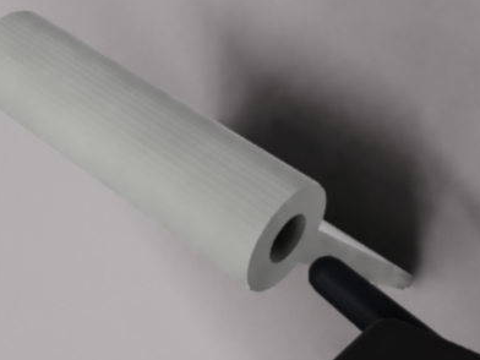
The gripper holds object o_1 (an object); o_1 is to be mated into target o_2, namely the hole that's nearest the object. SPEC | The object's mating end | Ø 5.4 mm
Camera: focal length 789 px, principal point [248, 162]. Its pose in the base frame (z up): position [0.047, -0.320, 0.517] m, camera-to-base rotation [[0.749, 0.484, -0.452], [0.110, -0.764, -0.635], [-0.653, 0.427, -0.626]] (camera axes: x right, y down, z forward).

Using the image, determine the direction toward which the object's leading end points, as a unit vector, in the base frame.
[-1.00, 0.08, -0.04]
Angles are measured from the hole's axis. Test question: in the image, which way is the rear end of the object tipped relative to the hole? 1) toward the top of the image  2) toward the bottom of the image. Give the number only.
2
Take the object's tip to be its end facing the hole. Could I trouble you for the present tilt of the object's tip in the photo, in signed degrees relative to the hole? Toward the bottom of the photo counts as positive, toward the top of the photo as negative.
-5°
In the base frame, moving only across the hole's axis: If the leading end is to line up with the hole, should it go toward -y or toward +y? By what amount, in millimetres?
0.2 mm +y
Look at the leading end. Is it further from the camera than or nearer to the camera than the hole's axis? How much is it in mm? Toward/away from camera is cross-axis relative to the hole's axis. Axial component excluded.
0.3 mm nearer
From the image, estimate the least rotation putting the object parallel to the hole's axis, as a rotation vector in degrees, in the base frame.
[0, 2, 6]
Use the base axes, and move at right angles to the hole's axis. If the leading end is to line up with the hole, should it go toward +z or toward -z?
-z
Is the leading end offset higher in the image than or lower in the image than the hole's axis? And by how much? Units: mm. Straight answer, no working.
0.7 mm lower
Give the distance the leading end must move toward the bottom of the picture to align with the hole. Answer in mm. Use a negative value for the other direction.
-0.7
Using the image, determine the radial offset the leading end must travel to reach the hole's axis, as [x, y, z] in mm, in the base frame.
[0.0, 0.2, -0.7]
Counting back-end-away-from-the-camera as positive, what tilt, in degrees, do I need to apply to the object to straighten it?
-3 degrees
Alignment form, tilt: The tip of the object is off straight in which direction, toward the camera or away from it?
The tip is off straight by 3° toward the camera.
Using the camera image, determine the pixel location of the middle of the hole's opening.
[288, 238]
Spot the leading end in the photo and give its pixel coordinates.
[313, 263]
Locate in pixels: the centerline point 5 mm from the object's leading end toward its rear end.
[351, 294]
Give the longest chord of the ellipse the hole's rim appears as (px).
57
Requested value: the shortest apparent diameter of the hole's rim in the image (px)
22
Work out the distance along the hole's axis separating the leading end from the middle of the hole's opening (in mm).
4.0
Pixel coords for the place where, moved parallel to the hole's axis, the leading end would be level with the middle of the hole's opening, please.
[283, 243]
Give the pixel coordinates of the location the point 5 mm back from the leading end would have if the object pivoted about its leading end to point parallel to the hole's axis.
[353, 290]
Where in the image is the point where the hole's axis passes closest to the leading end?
[318, 258]
